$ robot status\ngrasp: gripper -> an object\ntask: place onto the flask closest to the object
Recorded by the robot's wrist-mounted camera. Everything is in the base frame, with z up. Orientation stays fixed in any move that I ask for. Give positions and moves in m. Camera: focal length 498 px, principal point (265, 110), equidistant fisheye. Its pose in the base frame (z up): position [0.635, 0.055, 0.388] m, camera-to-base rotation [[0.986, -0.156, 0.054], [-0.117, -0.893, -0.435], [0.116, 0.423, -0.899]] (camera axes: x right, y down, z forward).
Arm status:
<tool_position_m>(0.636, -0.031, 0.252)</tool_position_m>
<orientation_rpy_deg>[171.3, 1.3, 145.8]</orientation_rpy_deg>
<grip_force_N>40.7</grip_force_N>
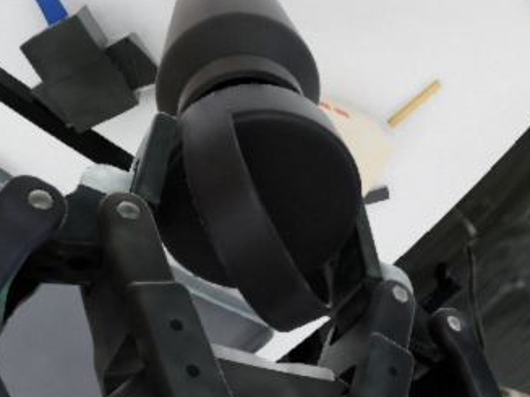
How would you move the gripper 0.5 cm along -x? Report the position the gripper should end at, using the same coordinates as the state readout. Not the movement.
(0.631, -0.031, 0.252)
